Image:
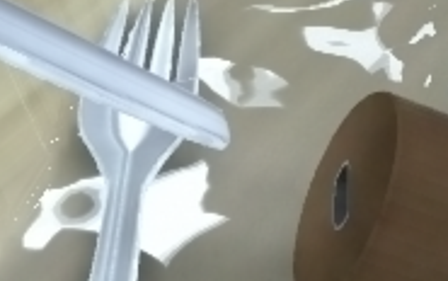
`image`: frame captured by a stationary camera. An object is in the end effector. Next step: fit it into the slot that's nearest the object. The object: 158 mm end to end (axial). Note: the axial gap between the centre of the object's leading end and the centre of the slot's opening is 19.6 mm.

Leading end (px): (226, 132)
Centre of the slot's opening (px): (341, 196)
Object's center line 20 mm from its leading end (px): (116, 84)
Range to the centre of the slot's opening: 14.6 cm
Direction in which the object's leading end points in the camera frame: [0.84, 0.34, 0.43]
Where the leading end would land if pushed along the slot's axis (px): (346, 176)
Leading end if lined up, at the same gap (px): (220, 153)
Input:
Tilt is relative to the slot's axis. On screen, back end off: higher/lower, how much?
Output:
Higher, 3°
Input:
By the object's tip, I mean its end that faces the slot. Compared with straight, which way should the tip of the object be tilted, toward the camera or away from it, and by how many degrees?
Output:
Toward the camera, 21°
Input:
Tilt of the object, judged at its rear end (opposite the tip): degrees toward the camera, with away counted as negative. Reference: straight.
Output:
21°
